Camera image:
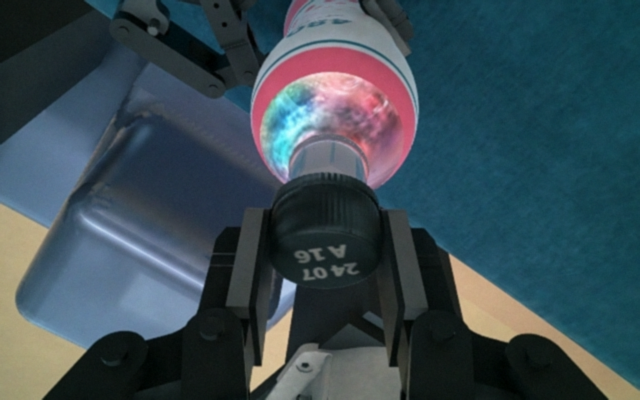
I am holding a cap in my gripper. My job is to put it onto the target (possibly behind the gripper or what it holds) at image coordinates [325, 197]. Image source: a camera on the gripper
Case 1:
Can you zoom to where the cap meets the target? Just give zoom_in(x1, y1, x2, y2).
zoom_in(200, 70, 430, 300)
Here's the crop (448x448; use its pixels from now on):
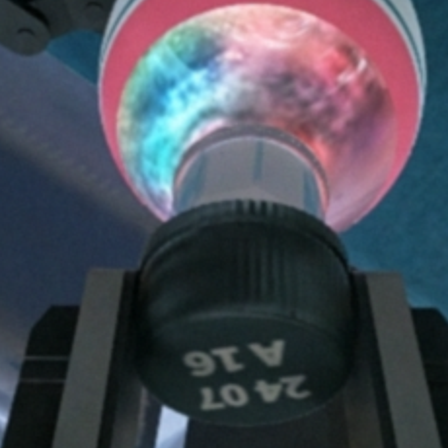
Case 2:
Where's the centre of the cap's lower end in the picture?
[243, 268]
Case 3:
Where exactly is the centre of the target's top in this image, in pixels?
[245, 248]
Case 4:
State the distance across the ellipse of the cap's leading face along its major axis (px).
210 px
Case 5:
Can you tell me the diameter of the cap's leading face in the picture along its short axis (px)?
130 px
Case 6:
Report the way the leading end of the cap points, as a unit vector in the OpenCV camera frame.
[0.00, -0.78, 0.63]
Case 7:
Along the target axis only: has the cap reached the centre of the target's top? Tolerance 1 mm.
no
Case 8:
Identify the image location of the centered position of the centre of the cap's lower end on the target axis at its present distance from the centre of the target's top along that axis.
[241, 286]
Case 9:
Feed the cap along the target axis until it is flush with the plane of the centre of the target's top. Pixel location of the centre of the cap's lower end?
[247, 230]
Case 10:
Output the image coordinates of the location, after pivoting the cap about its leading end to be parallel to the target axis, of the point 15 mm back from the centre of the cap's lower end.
[237, 331]
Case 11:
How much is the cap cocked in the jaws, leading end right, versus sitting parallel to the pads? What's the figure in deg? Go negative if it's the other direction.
0
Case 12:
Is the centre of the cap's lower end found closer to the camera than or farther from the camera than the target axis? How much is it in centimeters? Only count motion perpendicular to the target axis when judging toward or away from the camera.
closer, 0.3 cm
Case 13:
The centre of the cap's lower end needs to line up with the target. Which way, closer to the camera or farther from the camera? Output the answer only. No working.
farther
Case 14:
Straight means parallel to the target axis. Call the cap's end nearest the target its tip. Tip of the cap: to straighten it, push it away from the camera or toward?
Away
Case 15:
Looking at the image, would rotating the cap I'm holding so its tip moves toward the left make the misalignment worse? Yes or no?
Yes
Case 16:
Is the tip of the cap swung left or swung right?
It's swung left.
